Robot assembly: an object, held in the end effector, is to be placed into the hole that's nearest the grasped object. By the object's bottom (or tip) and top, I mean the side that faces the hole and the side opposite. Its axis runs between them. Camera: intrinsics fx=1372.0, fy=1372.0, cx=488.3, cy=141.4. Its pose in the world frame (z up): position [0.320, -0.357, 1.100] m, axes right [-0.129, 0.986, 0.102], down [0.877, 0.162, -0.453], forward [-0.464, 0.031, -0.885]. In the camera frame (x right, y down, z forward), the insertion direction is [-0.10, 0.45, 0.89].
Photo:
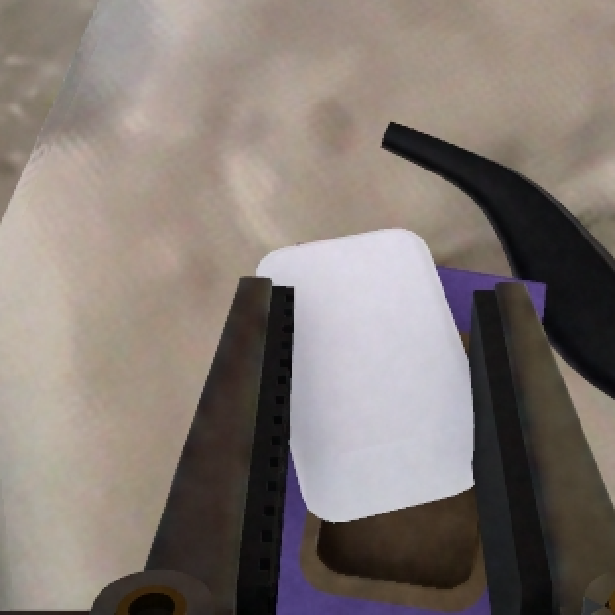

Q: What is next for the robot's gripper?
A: Swing the object's top 15° down in the image, pivoting on its bottom. Turn it 24° clockwise, as seen from its top. Shift the object 8.4 mm right and 0.7 mm down in the image. Then slide it straight in.
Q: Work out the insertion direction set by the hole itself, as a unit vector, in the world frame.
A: [0.00, 0.00, -1.00]
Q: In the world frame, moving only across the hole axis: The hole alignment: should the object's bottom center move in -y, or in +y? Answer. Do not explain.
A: +y
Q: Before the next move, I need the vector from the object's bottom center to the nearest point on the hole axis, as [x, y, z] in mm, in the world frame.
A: [-0.4, 8.4, 0.0]
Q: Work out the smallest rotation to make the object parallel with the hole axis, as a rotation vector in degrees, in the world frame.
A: [-2, 15, 0]
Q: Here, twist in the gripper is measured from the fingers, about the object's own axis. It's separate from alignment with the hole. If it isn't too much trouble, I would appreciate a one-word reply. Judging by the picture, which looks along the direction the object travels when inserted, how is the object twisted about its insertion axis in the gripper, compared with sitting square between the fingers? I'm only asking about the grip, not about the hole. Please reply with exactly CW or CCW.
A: CCW
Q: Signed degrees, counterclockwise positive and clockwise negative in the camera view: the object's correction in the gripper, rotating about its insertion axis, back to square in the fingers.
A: -15°
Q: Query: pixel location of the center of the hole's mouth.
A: (410, 458)
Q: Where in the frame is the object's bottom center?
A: (366, 396)
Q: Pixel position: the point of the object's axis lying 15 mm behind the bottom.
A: (370, 339)
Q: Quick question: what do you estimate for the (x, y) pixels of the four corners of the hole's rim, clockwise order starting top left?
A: (353, 333), (503, 357), (472, 594), (310, 569)
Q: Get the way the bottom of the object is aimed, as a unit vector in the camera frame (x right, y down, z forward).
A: [-0.11, 0.66, 0.74]
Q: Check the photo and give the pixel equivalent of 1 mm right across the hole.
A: 5.9
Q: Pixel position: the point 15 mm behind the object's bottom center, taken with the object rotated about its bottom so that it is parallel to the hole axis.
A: (368, 364)
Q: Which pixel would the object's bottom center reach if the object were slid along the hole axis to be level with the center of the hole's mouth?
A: (361, 453)
